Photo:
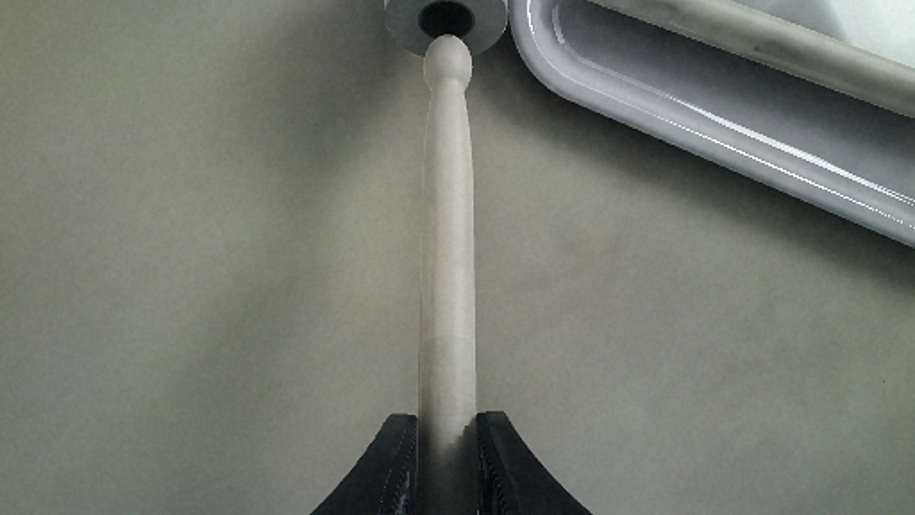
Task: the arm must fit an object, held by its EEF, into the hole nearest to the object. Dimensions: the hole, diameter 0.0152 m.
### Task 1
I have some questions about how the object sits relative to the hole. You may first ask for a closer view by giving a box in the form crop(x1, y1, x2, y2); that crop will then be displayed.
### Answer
crop(310, 0, 570, 260)
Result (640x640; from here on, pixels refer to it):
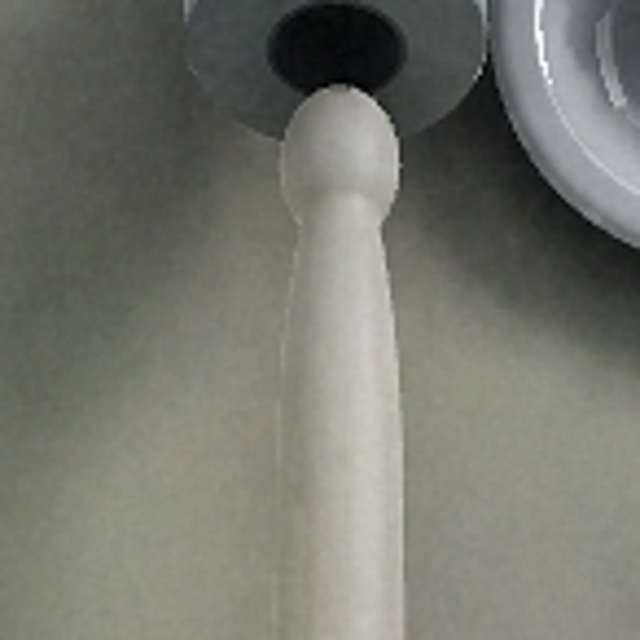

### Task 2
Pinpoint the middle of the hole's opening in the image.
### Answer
(336, 53)

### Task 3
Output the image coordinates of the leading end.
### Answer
(339, 97)

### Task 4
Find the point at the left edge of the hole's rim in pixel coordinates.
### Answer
(272, 52)

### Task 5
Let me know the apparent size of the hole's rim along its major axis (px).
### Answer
127

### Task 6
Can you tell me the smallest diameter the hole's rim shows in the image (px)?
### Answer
92

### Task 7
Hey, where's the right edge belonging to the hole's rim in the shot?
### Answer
(400, 53)

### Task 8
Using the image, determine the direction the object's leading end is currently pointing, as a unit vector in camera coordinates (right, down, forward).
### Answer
[0.00, -0.96, 0.27]

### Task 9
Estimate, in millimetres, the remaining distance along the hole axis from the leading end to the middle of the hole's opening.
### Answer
2.7 mm

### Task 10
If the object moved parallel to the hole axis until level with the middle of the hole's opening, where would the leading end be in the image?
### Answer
(339, 78)

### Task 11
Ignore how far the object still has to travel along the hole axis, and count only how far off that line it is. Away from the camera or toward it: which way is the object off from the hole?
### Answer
away

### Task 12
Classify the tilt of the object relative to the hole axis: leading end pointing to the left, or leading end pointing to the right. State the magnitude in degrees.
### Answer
0°
